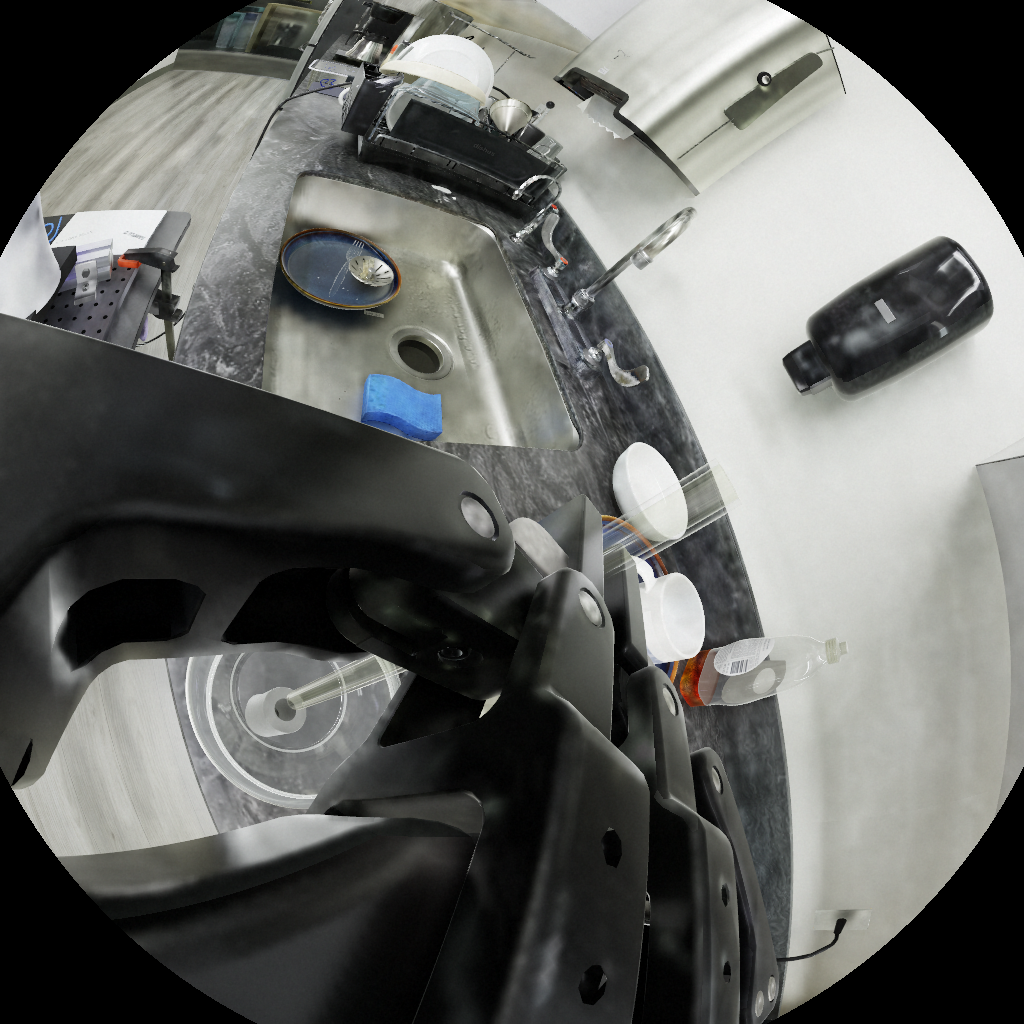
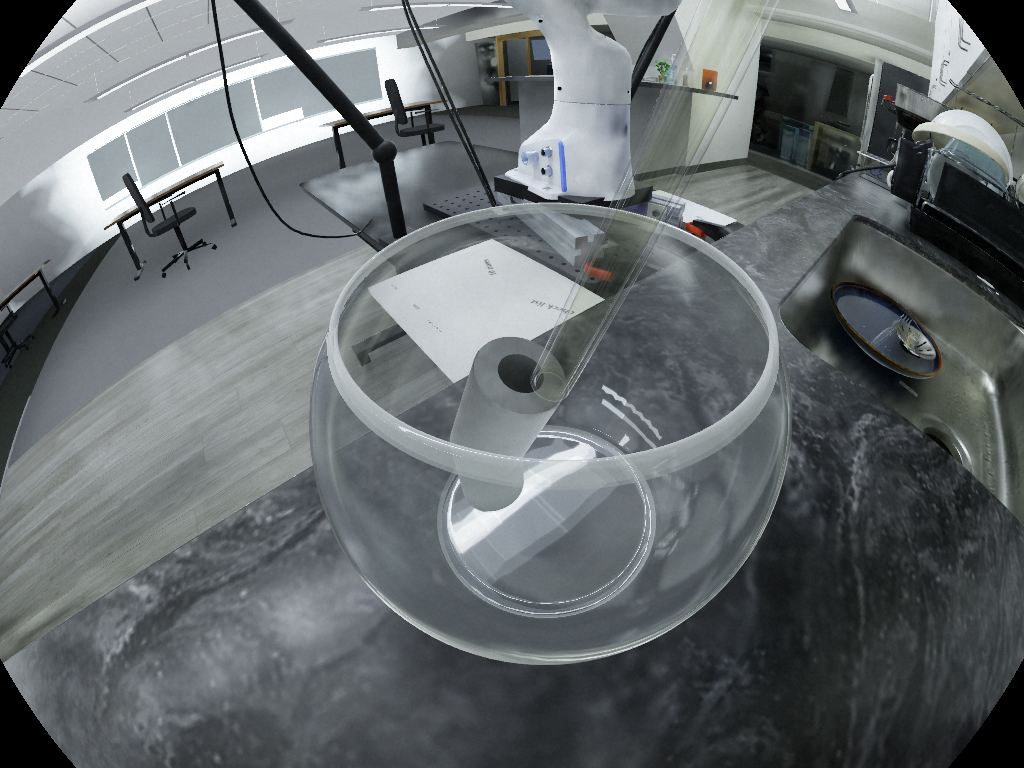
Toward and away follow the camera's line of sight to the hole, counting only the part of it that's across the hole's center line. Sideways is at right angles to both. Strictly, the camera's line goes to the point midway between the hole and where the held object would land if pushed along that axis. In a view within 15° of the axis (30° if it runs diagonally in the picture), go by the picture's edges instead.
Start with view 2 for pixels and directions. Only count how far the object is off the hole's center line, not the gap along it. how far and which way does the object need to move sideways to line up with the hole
7.8 mm left

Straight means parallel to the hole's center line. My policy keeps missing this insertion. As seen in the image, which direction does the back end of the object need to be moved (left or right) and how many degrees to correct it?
Right, 2 degrees

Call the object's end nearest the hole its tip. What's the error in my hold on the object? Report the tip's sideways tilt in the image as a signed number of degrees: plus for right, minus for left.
2°

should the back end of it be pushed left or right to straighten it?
right
